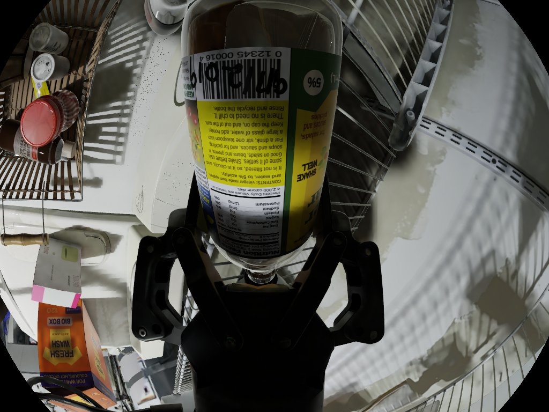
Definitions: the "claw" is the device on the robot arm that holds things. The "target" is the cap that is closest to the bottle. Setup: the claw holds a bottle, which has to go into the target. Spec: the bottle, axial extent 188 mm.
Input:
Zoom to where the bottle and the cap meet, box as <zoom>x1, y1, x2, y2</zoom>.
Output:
<zoom>170, 180, 320, 330</zoom>
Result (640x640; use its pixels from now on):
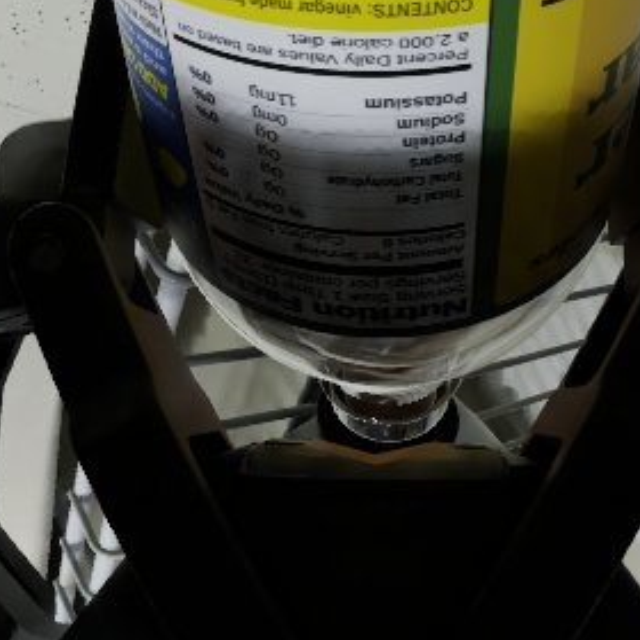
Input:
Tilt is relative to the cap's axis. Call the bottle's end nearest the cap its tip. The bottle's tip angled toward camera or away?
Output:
away
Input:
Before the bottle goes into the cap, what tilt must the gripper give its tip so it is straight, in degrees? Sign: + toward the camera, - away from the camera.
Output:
+7°
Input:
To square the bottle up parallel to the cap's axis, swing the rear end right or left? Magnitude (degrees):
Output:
right, 6 deg
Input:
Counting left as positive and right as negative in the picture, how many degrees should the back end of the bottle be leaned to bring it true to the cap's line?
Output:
-6°
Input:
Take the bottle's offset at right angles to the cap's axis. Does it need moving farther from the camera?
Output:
No.
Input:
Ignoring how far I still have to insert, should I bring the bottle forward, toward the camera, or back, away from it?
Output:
I should bring it forward.
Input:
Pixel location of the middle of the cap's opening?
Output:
(388, 413)
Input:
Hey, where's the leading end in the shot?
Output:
(390, 393)
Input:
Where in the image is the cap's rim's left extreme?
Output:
(324, 400)
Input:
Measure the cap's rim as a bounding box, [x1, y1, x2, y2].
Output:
[323, 364, 452, 466]
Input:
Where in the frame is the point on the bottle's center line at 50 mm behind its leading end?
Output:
(388, 230)
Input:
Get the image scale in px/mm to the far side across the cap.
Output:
3.8
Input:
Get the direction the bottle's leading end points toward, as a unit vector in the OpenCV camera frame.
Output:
[-0.04, 0.77, 0.63]
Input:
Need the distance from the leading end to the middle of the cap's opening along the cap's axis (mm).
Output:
4.1 mm
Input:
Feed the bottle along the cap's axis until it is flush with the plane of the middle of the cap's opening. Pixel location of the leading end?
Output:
(388, 405)
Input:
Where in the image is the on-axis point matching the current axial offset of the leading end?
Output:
(390, 401)
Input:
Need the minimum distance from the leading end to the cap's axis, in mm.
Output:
2.1 mm
